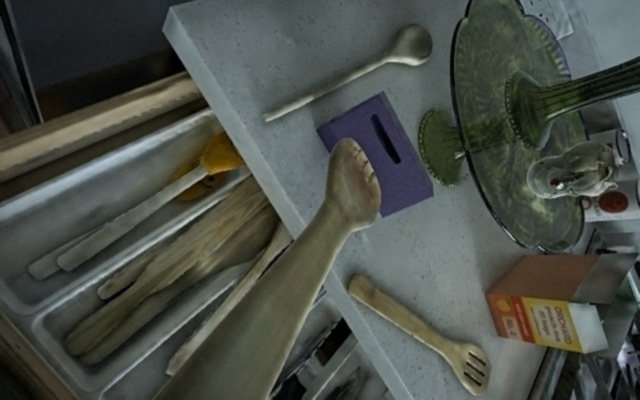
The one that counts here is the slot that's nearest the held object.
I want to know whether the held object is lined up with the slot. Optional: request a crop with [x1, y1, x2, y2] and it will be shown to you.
[250, 50, 480, 280]
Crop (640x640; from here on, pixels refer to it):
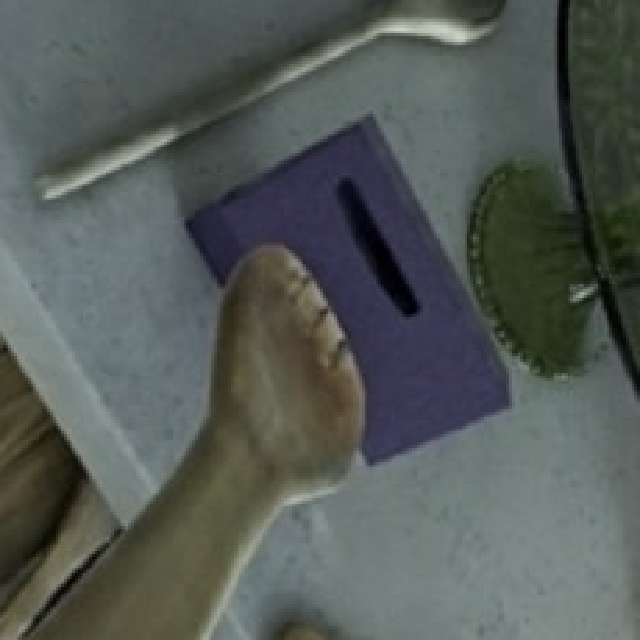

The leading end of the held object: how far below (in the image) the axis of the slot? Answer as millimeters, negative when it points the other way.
9.9

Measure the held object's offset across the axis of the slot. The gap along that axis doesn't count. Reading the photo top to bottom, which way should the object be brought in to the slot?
Toward the top

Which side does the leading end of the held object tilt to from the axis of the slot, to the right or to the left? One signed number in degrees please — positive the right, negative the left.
1

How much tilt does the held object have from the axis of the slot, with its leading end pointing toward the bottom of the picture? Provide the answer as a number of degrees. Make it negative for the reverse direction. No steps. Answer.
1
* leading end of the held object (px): (324, 307)
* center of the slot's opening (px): (375, 250)
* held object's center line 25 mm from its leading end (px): (308, 332)
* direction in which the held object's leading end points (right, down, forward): [0.29, -0.36, 0.89]
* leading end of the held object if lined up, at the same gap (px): (364, 276)
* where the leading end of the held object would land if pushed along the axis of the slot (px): (338, 280)
